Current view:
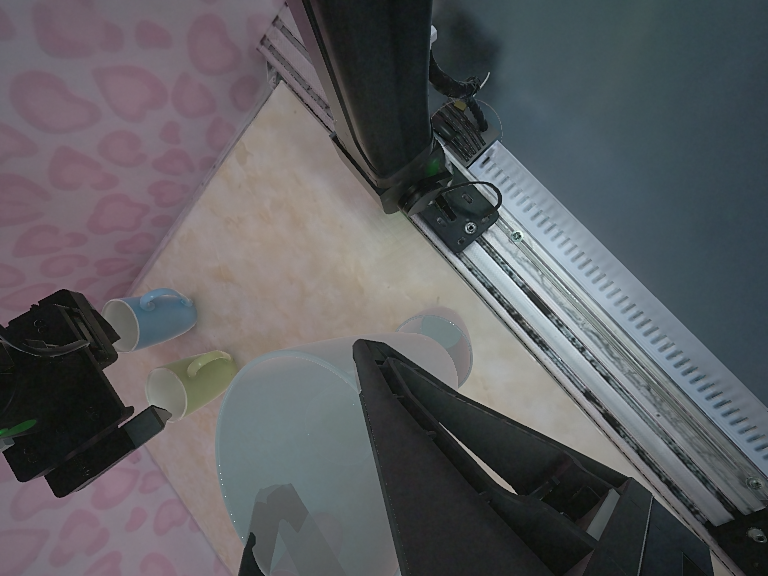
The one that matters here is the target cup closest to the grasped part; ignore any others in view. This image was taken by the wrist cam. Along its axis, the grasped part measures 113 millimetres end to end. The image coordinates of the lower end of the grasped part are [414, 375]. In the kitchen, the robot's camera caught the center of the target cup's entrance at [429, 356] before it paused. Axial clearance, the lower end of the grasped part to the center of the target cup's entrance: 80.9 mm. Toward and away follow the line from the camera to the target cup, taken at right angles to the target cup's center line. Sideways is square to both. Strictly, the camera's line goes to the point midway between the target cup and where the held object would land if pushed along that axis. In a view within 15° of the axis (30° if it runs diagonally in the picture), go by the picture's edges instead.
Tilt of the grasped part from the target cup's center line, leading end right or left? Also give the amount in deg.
Right, 10°

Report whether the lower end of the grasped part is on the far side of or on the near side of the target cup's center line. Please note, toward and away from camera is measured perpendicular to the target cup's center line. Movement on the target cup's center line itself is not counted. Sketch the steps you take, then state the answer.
Leading end at [414, 375], target cup at [429, 356]
Gap along the axis ≈ 80.9 mm
Pushed straight in, it lands at [431, 341]
Its miss has a component of 14.4 px to the near side
Scale that way ≈ 1.0 px/mm
Offset = 14.4 / 1.0 = 14.4 mm
Final answer: Near side

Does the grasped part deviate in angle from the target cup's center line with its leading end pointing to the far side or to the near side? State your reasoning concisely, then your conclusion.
Leading end at [414, 375]
50 mm back along its center line: [382, 403]
If it were straight, that would be at [395, 415]
The difference has a component of 3.0 px to the near side
At about 1.75 px/mm, that's 3.0 / 1.75 = 1.7 mm
Its rear end leans asin(1.7 / 50) = 2° that way, so its leading end points to the far side
Final answer: Far side
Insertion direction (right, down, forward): [0.30, -0.11, 0.95]
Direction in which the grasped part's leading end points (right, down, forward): [0.43, 0.00, 0.90]
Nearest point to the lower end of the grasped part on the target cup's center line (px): [411, 396]
